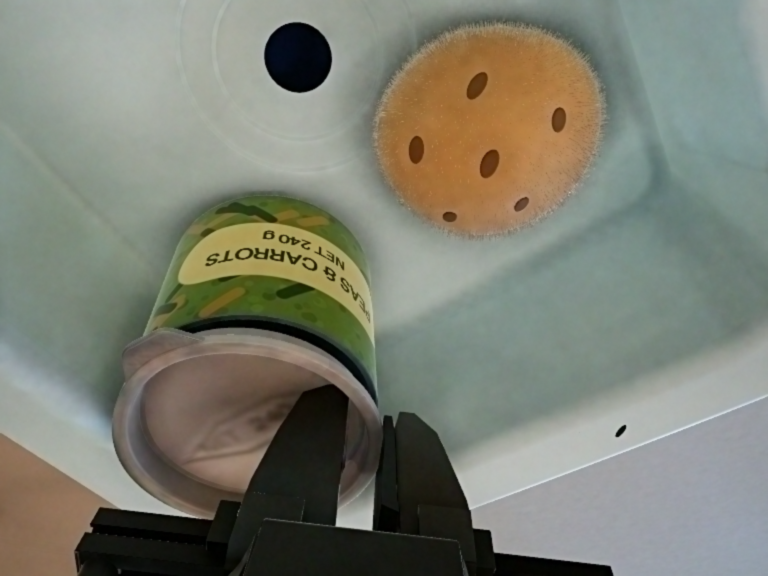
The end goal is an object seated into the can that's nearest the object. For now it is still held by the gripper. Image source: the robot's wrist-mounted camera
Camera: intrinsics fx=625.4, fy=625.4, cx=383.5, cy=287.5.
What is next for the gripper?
It's lined up and straight, so slide it straight in.
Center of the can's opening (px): [254, 409]
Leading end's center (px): [254, 417]
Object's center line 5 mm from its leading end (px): [252, 432]
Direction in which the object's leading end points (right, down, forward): [-0.04, -0.58, 0.82]
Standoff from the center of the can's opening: 2.5 mm
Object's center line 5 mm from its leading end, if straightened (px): [252, 432]
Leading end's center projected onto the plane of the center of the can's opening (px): [255, 409]
